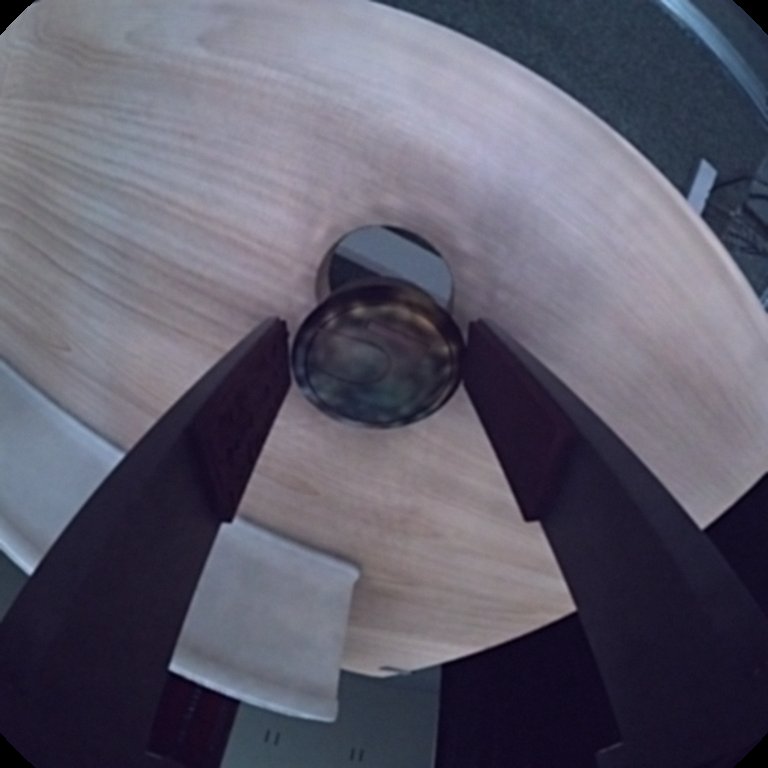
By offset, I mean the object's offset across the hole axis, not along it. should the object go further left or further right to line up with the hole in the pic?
further left

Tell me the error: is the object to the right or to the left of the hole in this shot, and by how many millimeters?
To the right, 4 millimeters

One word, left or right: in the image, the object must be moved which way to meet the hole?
left

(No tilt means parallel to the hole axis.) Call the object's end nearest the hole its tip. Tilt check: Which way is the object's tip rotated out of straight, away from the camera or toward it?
The tip is rotated 3° toward the camera.

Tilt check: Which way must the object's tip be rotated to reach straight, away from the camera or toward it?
The tip must be rotated 3° away from the camera.

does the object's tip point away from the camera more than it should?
no

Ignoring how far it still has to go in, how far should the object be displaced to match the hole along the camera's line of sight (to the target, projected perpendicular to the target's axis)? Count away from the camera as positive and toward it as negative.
-10 mm

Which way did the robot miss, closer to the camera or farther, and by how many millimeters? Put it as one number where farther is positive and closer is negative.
+10 mm

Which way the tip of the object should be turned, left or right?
It should be turned to the right.

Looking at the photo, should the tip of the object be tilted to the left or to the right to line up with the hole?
To the right.

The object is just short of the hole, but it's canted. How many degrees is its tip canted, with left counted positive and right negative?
+11°
